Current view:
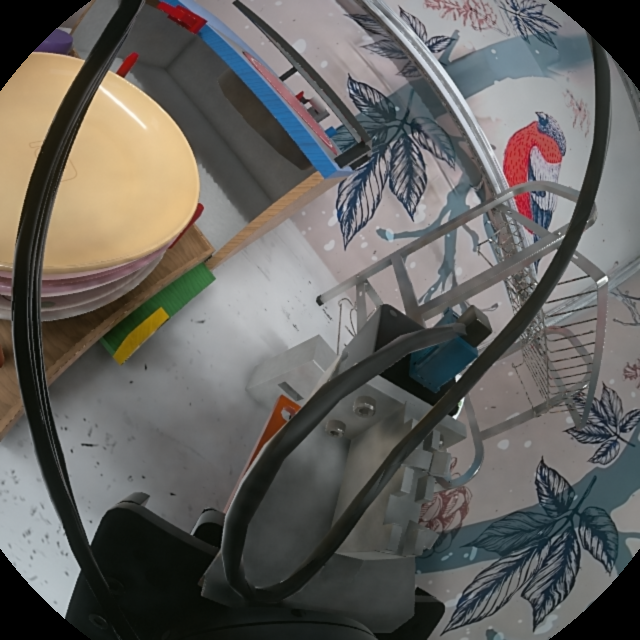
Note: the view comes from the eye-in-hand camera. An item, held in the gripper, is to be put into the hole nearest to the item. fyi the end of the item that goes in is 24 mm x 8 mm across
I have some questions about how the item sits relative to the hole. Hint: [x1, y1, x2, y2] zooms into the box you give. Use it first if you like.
[240, 350, 340, 450]
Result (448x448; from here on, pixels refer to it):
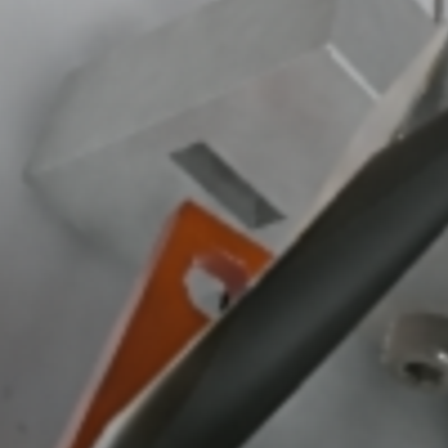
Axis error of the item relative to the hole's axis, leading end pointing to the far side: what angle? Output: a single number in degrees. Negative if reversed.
2
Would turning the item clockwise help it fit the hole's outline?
Yes.
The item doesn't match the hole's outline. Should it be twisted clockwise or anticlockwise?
clockwise
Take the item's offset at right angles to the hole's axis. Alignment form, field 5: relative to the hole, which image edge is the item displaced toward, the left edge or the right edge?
Right edge
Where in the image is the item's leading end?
(231, 241)
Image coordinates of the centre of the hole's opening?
(227, 187)
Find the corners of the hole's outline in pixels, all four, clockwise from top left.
(166, 155), (202, 140), (287, 218), (251, 231)
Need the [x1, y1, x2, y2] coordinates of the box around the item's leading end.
[168, 196, 295, 283]
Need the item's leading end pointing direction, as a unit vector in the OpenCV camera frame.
[0.24, -0.51, 0.83]
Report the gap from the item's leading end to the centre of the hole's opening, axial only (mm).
12
